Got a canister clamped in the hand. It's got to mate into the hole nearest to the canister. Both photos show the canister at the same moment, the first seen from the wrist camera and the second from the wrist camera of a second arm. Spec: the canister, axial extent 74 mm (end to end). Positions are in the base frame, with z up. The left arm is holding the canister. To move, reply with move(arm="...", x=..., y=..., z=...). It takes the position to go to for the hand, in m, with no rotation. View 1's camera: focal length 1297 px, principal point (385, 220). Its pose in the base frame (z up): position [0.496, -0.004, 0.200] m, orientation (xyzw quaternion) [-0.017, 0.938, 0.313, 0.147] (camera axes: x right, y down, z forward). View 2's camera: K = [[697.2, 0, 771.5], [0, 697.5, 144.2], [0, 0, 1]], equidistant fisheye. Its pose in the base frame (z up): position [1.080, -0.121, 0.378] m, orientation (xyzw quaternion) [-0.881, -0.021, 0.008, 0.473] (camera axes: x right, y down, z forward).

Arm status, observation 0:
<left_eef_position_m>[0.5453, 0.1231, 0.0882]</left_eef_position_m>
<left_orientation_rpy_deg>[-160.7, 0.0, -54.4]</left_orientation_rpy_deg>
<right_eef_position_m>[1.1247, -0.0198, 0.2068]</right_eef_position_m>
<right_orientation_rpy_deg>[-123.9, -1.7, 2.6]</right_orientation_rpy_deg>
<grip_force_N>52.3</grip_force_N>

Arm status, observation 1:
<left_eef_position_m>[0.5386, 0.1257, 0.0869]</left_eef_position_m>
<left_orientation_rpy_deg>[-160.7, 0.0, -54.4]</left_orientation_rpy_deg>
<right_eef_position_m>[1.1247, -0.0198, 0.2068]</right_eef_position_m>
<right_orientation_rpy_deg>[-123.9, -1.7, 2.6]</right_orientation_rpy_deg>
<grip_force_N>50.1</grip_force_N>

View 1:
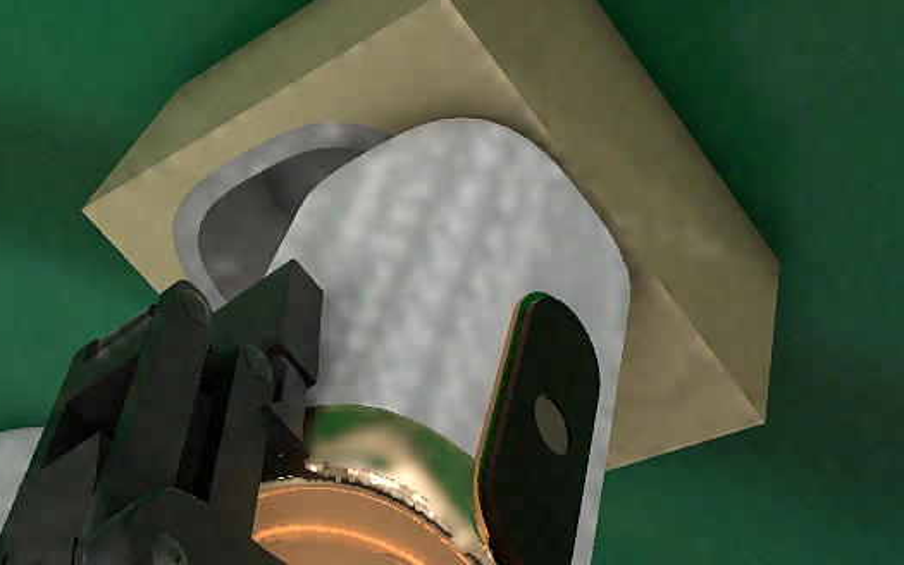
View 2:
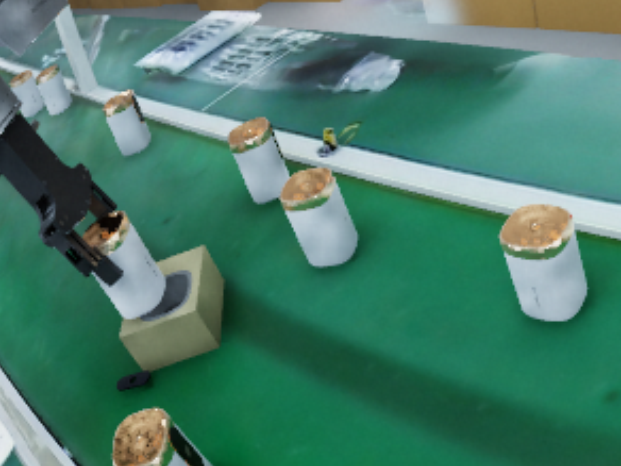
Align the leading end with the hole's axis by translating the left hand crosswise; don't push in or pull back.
move(arm="left", x=0.5595, y=0.1360, z=0.0869)
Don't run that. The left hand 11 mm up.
move(arm="left", x=0.5386, y=0.1257, z=0.0979)
